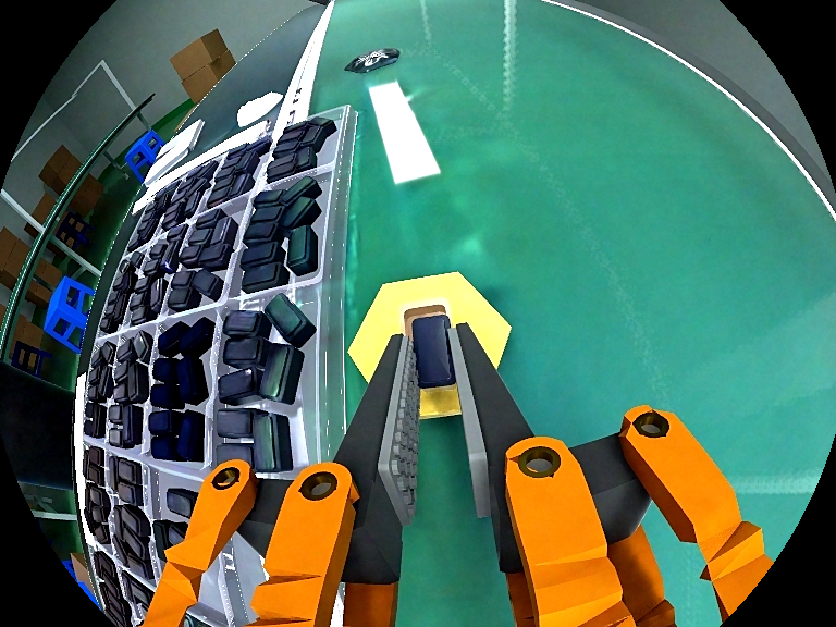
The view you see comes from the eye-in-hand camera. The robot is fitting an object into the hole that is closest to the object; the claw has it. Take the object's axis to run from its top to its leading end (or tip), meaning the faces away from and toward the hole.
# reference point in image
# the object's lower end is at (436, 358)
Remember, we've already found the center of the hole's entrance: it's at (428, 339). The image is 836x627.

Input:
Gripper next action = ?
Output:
Shift the object 0.0089 m away from the viewer. Then slide it straight in.
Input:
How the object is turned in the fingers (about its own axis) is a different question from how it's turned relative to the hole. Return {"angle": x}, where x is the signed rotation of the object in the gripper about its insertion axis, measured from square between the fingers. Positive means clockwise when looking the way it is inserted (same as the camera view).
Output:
{"angle": 2}
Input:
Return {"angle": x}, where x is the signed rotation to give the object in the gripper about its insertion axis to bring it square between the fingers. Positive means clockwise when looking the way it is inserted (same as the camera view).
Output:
{"angle": -2}
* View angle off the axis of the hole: 20°
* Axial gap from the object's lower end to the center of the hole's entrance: 0.0014 m
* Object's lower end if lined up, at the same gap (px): (427, 338)
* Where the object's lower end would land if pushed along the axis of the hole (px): (436, 359)
